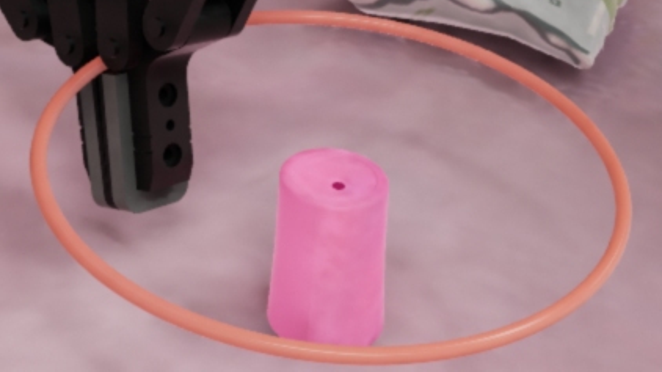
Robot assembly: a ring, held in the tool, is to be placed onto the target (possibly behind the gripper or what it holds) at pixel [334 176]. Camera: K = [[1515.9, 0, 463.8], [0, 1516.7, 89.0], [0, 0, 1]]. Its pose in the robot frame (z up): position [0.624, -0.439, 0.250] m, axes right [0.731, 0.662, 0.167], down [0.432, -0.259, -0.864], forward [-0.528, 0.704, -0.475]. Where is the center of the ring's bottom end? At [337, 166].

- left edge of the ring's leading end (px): [39, 127]
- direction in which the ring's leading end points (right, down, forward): [-0.15, 0.84, 0.51]
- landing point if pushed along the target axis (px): [333, 193]
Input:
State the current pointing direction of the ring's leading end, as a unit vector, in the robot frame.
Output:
[-0.02, 0.04, -1.00]
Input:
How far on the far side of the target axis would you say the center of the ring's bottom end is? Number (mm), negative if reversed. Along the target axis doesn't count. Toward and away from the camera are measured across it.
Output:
-8
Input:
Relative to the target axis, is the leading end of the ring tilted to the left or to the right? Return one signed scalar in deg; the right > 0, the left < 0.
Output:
+1
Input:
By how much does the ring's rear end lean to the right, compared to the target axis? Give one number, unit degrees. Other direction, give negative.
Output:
-1
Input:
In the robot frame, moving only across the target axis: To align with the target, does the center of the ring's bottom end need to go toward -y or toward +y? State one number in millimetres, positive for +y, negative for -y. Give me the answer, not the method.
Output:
+6
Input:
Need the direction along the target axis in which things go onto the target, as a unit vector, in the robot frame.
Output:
[0.00, 0.00, -1.00]
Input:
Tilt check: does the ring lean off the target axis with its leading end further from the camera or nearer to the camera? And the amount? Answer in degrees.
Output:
further, 3 degrees
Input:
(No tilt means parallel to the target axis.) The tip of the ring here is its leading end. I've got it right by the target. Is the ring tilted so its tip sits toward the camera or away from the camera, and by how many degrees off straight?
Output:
Tip away from the camera, 3°
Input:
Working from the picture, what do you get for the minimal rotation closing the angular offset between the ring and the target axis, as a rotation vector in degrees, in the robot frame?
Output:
[-2, -1, 0]
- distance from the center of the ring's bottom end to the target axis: 8 mm
